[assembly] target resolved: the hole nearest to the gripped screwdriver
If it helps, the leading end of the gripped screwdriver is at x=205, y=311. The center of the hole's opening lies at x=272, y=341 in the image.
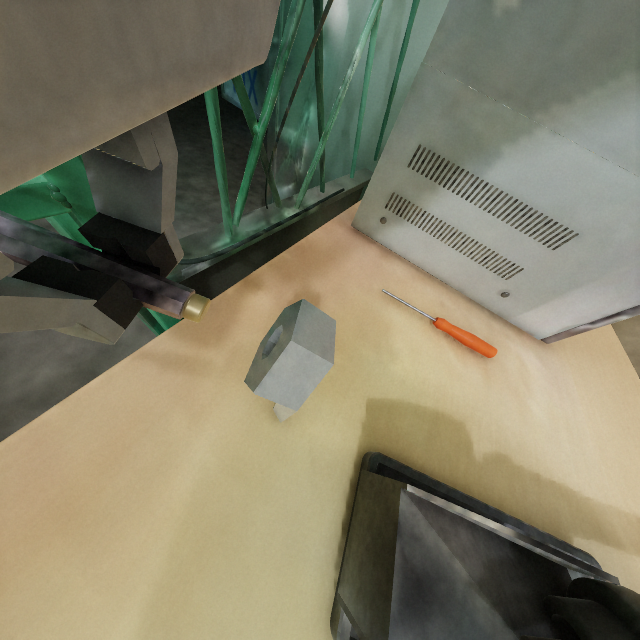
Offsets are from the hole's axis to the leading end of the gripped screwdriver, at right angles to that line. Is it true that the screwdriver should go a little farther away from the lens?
No

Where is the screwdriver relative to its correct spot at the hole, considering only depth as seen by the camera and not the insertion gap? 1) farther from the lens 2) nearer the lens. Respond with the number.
1

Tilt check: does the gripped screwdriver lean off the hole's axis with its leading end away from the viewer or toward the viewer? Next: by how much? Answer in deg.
toward, 2.6 degrees

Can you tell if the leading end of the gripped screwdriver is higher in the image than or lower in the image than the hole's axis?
lower

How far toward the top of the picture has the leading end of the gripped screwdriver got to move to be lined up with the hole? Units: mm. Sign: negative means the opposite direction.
1.7

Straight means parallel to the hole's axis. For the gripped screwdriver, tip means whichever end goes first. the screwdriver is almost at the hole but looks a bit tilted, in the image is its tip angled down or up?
its tip is angled up.

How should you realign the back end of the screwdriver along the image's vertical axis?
Tilt it up
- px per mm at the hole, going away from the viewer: 0.6
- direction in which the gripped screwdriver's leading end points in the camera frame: [0.85, 0.39, 0.36]

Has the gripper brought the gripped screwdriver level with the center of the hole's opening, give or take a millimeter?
no
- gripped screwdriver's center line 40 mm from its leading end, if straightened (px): x=73, y=241
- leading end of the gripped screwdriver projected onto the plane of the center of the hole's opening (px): x=266, y=343
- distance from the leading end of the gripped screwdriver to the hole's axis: 6.7 mm
